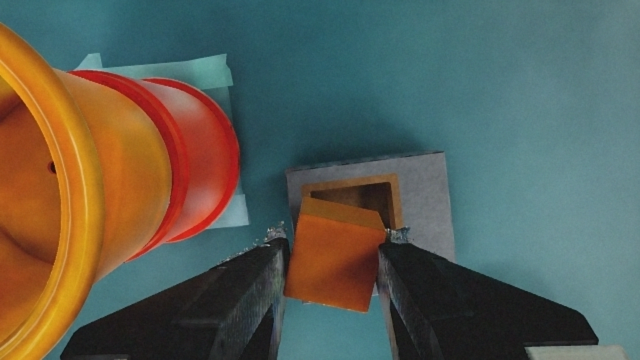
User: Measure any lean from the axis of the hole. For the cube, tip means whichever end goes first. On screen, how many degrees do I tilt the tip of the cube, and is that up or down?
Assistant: 5.2°, down
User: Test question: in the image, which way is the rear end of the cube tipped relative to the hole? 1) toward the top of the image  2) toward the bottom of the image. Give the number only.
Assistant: 2
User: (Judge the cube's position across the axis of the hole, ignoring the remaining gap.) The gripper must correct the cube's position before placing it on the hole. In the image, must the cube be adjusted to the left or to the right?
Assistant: To the right
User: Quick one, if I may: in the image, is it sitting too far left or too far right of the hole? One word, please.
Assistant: left
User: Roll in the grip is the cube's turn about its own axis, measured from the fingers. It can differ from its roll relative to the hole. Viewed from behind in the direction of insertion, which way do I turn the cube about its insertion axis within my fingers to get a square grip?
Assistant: Anticlockwise
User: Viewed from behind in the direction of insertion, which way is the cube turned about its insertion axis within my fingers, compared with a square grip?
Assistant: Clockwise
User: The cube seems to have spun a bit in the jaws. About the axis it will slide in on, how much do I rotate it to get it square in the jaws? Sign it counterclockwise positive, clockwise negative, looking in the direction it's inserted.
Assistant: 14.7°
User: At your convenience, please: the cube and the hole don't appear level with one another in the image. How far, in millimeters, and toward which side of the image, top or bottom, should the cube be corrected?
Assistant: Toward the top, 3 mm
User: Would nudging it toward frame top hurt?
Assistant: No
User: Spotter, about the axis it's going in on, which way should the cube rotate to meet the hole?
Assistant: Counterclockwise
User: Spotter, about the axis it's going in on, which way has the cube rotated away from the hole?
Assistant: Clockwise
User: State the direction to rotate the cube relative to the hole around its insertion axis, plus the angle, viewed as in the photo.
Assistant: counterclockwise, 19.2°
